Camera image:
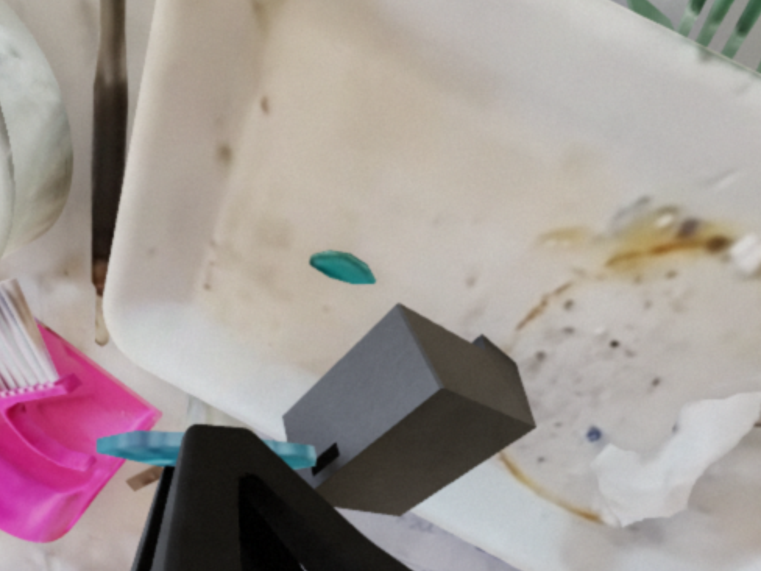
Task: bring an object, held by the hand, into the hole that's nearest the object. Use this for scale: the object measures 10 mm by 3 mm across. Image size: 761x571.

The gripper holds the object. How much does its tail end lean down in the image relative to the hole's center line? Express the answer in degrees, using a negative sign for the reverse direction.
6
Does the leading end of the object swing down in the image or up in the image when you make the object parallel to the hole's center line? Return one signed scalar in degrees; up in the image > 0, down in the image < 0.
-6
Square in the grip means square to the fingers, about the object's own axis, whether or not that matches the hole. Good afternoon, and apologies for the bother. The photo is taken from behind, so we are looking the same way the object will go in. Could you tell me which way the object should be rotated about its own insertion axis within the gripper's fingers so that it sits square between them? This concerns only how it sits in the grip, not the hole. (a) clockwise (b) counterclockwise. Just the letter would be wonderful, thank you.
b
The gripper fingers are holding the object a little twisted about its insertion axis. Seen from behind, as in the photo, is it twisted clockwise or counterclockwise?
Clockwise
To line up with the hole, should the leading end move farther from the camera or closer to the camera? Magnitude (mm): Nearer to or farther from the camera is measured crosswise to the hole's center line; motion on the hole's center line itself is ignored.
0.2 mm farther
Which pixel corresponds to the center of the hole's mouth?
(324, 459)
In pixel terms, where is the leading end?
(315, 459)
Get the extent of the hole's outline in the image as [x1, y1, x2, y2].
[310, 441, 339, 477]
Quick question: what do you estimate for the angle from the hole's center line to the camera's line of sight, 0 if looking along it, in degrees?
50
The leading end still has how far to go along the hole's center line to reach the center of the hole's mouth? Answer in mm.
3.0 mm
